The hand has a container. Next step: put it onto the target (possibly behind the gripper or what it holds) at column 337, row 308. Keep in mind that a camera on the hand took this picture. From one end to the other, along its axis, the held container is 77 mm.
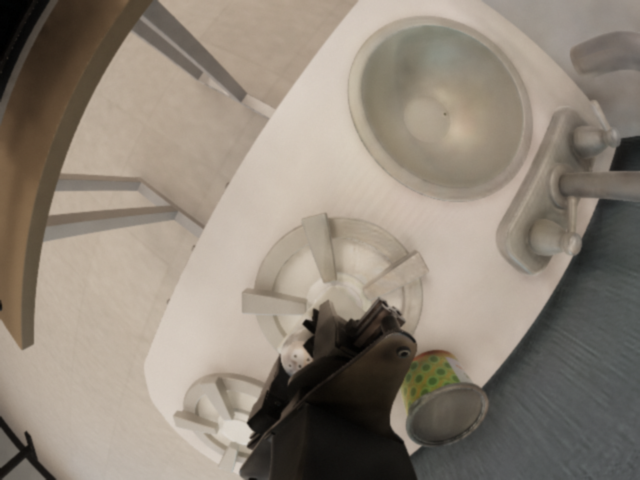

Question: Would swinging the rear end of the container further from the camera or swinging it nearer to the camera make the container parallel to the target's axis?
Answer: further

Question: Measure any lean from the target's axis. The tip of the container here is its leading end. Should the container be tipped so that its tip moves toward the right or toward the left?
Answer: Its tip should move toward the left.

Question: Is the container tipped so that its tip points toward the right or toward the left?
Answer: Its tip points toward the right.

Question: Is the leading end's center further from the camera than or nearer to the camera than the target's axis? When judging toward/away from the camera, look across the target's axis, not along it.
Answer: further

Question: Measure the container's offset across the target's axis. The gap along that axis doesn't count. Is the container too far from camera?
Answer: Yes

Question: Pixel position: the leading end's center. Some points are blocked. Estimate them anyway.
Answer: (336, 319)

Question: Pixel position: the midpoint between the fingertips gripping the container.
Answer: (317, 340)

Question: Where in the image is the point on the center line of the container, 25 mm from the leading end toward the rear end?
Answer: (327, 330)

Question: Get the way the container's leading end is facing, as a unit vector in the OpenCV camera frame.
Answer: [0.28, -0.02, 0.96]

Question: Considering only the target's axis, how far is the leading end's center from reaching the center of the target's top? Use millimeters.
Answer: 14.8 mm

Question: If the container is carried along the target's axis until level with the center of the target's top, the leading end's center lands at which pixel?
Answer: (337, 311)

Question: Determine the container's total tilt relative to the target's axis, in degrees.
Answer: 13.7°
